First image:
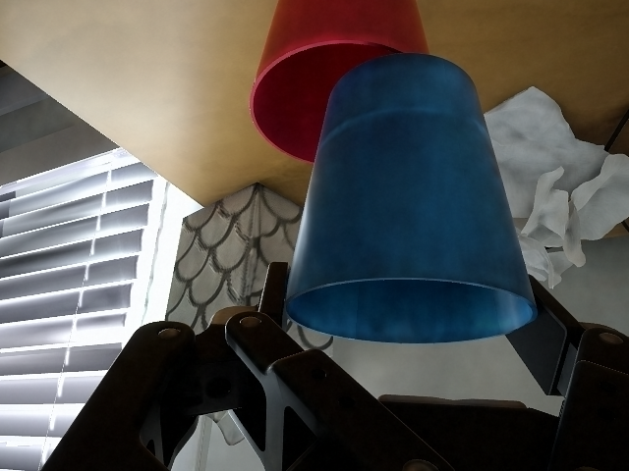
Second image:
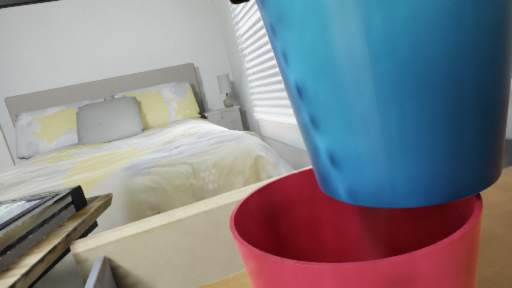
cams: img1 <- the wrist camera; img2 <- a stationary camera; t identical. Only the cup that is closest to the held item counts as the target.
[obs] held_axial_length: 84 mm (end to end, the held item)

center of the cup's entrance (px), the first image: (344, 115)
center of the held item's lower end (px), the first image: (400, 107)
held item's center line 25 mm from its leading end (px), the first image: (401, 161)
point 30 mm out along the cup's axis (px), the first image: (342, 178)
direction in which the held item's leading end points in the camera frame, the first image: [0.06, -0.91, 0.41]
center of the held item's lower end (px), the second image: (399, 171)
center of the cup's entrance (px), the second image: (341, 196)
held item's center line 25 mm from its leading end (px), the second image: (389, 101)
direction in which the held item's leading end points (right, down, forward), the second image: [0.23, 0.95, 0.20]
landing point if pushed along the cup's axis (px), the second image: (400, 178)
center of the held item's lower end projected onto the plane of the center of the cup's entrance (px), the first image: (400, 103)
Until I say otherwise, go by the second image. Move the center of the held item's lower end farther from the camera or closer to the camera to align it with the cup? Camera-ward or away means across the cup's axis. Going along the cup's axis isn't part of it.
closer
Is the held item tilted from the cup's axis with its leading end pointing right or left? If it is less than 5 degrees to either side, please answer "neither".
neither
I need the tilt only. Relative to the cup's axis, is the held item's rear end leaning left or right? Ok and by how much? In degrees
1 degree left
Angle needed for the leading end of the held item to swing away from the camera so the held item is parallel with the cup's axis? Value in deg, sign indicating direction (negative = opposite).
-1
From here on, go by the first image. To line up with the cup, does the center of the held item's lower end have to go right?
no
